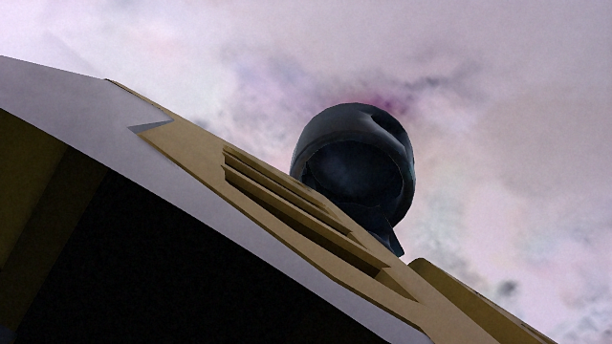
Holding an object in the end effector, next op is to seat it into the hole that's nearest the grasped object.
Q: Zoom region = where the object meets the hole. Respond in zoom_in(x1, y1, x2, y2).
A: zoom_in(200, 50, 480, 330)
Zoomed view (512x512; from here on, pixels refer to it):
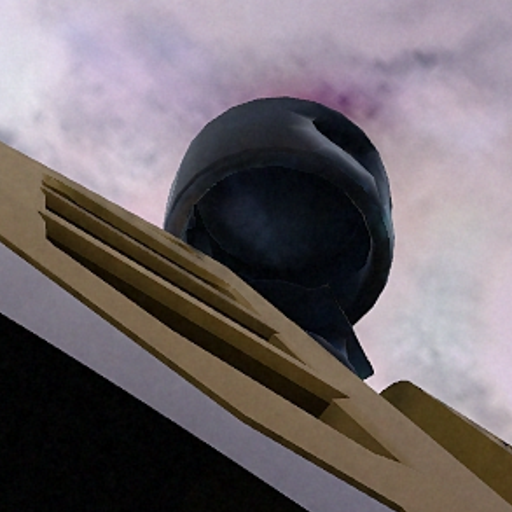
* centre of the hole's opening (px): (275, 256)
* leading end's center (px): (267, 360)
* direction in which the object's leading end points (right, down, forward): [0.07, -0.41, 0.91]
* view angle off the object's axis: 31°
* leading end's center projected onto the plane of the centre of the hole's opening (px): (269, 349)
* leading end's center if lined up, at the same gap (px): (274, 266)
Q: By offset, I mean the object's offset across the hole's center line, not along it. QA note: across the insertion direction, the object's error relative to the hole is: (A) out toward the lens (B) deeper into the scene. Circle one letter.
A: B
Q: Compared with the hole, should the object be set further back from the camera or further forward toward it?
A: Further forward
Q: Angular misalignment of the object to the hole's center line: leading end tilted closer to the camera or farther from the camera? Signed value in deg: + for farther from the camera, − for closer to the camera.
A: 3
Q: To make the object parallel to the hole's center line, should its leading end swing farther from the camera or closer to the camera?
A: closer
